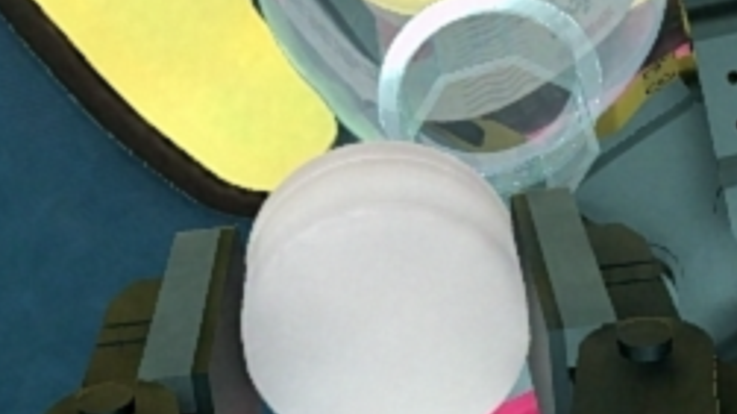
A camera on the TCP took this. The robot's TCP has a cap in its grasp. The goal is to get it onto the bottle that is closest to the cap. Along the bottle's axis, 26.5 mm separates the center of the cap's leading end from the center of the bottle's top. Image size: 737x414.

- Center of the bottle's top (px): (501, 145)
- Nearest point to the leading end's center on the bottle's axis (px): (527, 252)
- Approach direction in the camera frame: [-0.10, -0.45, 0.89]
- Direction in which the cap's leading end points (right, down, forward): [-0.07, -0.39, 0.92]

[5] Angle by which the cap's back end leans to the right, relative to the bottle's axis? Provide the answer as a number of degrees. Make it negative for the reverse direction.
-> -1
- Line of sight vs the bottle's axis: 29°
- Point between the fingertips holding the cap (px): (385, 310)
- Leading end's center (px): (383, 263)
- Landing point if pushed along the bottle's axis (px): (372, 154)

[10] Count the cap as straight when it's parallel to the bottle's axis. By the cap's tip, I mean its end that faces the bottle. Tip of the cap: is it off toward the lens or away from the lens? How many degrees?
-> Away from the lens, 4°
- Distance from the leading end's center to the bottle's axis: 17 mm
